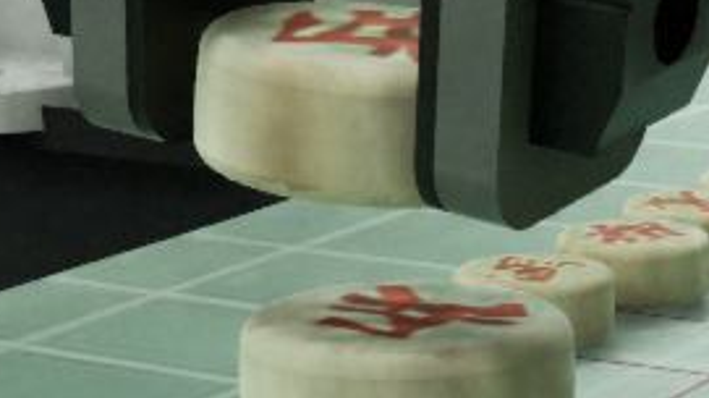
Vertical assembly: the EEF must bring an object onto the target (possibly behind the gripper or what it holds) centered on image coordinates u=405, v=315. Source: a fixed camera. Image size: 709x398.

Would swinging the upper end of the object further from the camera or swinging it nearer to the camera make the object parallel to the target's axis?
further

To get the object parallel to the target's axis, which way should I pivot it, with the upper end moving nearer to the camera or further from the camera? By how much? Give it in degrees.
further, 3.6 degrees

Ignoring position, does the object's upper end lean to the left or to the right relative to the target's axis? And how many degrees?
right, 5.8 degrees

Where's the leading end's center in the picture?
(361, 167)

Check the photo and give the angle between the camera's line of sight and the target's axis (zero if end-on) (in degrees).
76.0 degrees

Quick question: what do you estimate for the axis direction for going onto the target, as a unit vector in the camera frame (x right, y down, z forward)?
[0.03, 0.96, 0.26]

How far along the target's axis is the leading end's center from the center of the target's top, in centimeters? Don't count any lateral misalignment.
1.1 cm

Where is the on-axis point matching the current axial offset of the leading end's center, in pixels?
(402, 166)

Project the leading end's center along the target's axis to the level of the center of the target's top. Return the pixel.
(364, 315)

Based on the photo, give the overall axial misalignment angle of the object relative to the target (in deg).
6.8 degrees
